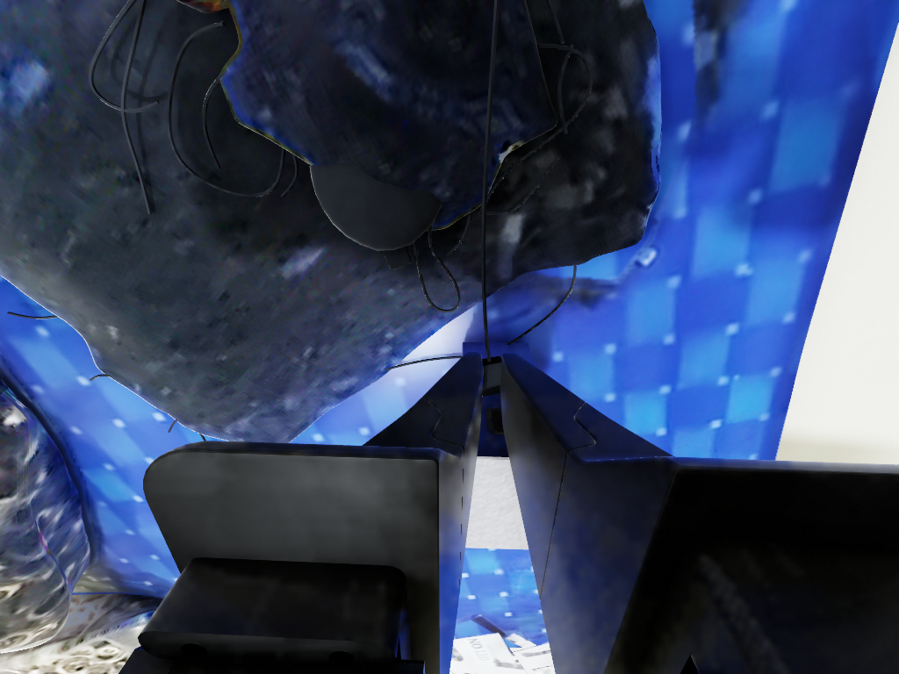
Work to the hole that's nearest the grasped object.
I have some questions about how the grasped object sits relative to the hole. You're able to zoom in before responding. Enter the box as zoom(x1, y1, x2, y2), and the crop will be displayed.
zoom(370, 270, 570, 470)
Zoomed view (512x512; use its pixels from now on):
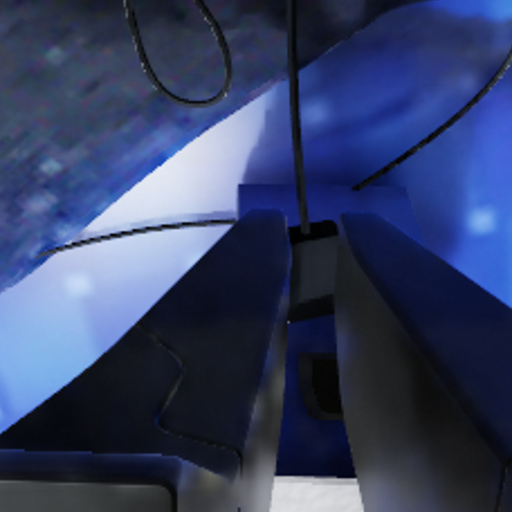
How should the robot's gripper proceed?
Twist the grasped object 21.1° clockwise, as seen from its back end. Move the grasped object 7.8 mm right and 5.0 mm towards the camera. Then slide it straight in.
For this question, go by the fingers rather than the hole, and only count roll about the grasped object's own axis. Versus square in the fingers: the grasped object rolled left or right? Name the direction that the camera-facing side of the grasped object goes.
Right
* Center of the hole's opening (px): (370, 386)
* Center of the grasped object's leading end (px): (308, 312)
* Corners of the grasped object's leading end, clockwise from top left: (274, 310), (329, 298), (342, 314), (285, 327)
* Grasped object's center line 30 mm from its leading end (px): (325, 68)
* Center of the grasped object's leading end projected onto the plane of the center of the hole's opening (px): (305, 349)
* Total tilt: 0.6°
